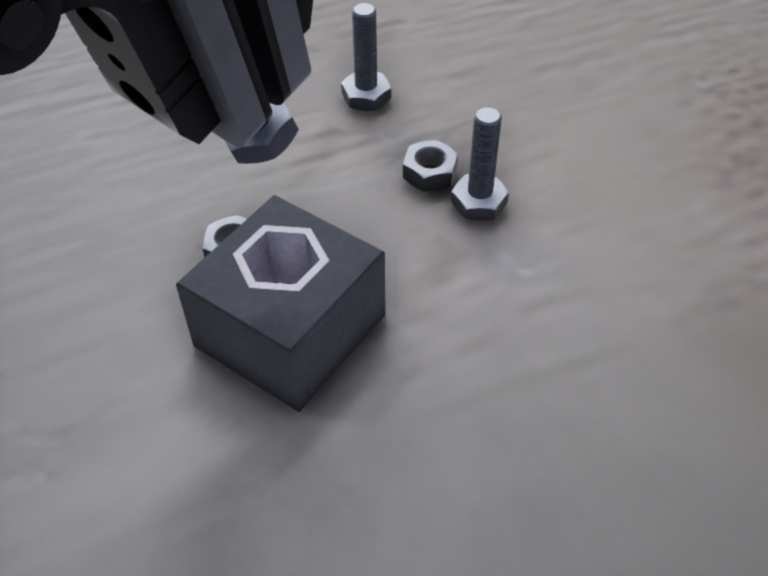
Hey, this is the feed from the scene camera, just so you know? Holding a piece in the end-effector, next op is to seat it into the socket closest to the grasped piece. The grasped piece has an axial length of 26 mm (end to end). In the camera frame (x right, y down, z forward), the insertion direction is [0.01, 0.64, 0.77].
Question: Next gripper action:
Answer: Tilt the piece's upper end 16 deg right and 3 deg away from the camera, pivoting on its lower end. Then guide it straight in.
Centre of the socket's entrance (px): (280,257)
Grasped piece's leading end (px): (263,137)
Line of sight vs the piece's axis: 49 deg
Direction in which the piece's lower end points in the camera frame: [0.28, 0.54, 0.80]
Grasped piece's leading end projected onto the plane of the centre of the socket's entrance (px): (280,255)
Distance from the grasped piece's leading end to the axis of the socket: 0 mm
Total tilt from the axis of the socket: 17 deg
